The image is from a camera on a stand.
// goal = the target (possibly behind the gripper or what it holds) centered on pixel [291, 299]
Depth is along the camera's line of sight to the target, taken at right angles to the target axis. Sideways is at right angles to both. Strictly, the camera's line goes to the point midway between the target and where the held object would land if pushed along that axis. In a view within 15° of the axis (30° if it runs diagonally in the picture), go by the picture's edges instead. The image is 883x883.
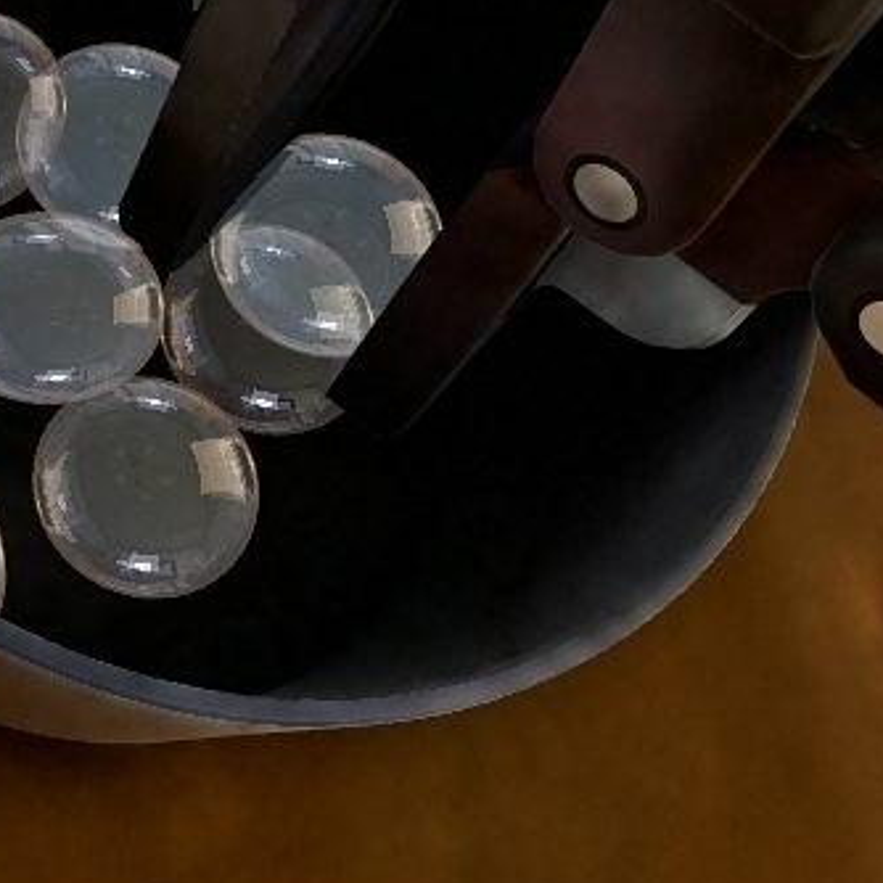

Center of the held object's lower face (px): (316, 264)
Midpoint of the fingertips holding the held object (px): (320, 255)
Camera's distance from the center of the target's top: 20.1 cm
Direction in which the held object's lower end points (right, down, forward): [-0.14, 0.32, 0.94]
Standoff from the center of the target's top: 5 mm
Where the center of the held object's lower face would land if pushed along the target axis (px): (292, 294)
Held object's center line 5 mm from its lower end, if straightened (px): (339, 236)
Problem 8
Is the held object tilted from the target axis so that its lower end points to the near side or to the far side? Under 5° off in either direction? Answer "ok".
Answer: ok
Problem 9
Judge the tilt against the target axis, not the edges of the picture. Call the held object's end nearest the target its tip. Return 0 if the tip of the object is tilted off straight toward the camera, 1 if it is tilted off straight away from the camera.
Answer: 1
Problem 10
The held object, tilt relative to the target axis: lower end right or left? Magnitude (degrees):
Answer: Right, 4°
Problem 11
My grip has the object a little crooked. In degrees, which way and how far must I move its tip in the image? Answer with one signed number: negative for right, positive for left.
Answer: 4°
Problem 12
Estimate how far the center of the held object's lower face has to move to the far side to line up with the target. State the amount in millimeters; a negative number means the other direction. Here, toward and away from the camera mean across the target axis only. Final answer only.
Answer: 0
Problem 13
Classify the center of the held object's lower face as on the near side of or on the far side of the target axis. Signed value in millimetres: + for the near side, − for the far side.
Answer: 0
